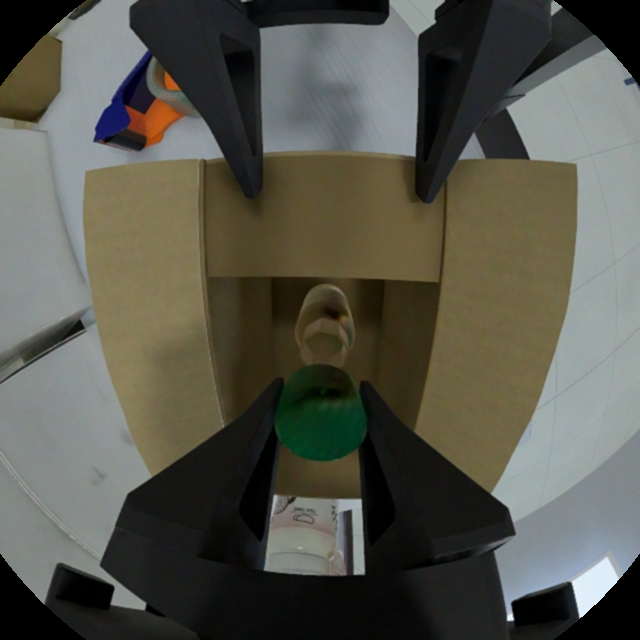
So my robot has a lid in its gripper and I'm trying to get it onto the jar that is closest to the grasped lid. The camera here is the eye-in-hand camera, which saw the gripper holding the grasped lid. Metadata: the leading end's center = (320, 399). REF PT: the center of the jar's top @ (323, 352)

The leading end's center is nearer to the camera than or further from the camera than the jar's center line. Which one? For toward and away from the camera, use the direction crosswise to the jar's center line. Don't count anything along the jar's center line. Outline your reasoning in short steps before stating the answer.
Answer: Leading end at (320, 399), jar at (323, 352)
Gap along the axis ≈ 36.8 mm
Pushed straight on, it lands at (324, 359)
Its miss has a component of 6.4 px further from the camera
Scale that way ≈ 1.71 px/mm
Offset = 6.4 / 1.71 = 3.7 mm
So: Further
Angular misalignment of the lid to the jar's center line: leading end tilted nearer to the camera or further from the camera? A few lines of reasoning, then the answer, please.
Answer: Leading end at (320, 399)
20 mm back along its center line: (319, 425)
If it were straight, that would be at (318, 431)
The difference has a component of 5.6 px nearer to the camera
At about 2.13 px/mm, that's 5.6 / 2.13 = 2.6 mm
Its rear end leans asin(2.6 / 20) = 7° that way, so its leading end points further from the camera
So: Further
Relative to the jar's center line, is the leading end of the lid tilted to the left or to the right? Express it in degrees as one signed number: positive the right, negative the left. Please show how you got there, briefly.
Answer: Leading end at (320, 399)
20 mm back along its center line: (319, 425)
If it were straight, that would be at (318, 431)
The difference has a component of 1.2 px to the right
At about 2.9 px/mm, that's 1.2 / 2.9 = 0.4 mm
Its rear end leans asin(0.4 / 20) = 1° that way, so its leading end points to the left
So: -1
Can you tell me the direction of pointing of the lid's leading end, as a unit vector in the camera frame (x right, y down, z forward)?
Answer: [0.02, -0.19, 0.98]
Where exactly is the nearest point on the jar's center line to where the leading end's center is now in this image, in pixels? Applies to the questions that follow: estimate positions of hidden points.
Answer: (320, 391)
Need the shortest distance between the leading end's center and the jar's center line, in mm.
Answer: 3.8 mm
